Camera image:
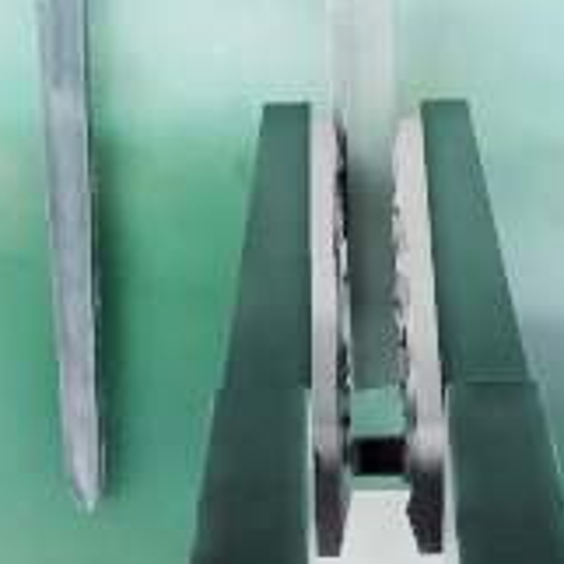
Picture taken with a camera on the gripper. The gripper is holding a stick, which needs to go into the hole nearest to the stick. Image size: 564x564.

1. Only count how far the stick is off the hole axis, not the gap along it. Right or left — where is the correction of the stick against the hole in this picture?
Right

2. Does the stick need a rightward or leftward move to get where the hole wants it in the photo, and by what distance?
Rightward, 2 mm

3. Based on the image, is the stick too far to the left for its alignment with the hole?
Yes

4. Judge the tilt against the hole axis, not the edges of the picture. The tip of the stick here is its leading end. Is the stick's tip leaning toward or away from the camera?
It's leaning away from the camera.

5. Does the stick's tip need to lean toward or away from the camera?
It needs to lean toward the camera.
